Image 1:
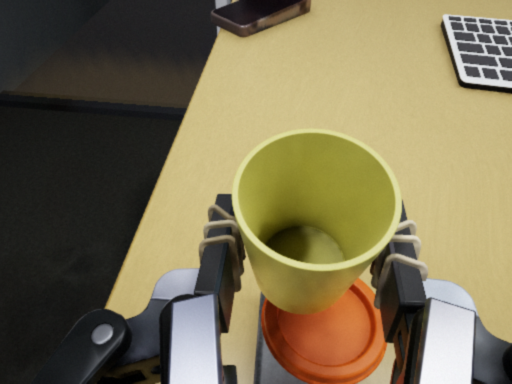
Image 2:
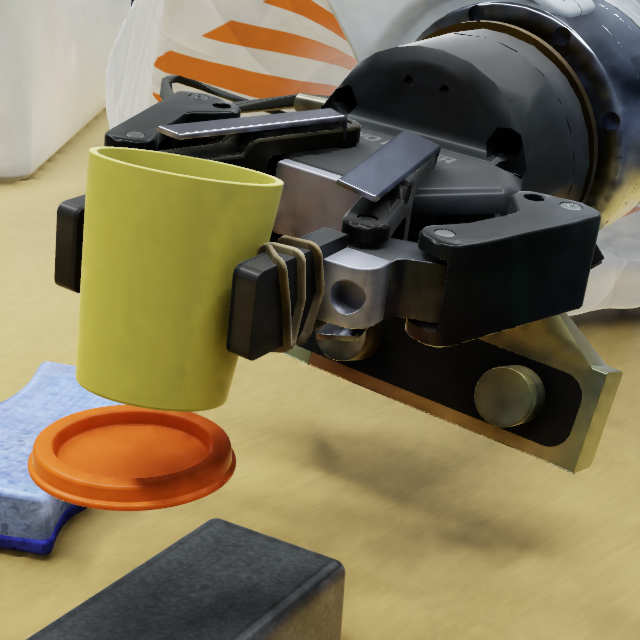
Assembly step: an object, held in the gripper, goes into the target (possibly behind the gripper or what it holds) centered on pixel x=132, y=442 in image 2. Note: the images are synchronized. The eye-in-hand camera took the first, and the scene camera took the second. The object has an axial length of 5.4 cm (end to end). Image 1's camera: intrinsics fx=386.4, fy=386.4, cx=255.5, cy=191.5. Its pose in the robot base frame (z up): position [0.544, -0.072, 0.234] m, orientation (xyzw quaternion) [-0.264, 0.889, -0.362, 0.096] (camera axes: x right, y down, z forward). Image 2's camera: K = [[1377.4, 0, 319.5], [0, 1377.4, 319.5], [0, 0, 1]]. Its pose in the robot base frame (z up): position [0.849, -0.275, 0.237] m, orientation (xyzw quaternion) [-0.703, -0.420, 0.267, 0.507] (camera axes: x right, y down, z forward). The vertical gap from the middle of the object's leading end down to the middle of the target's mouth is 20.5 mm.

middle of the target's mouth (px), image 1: (325, 315)
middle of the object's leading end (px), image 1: (301, 267)
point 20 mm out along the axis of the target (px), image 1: (334, 289)
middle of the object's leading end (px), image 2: (151, 389)
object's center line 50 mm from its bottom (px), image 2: (184, 181)
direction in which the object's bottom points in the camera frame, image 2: [-0.18, 0.96, 0.19]
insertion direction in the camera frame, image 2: [-0.05, 0.94, 0.34]
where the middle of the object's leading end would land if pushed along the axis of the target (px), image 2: (150, 467)
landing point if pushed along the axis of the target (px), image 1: (296, 294)
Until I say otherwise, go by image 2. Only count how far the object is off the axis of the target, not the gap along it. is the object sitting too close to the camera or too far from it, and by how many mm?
too close to the camera, 14 mm
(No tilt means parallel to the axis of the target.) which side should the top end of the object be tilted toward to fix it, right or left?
left
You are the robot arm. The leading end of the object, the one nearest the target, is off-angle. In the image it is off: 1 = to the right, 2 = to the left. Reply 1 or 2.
2
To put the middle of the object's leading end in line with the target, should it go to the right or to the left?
left
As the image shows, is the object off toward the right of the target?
Yes
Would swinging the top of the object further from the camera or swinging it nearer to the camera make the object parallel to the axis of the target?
nearer
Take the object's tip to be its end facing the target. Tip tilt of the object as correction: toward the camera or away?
As correction, the tip should be tilted 7.7° away from the camera.
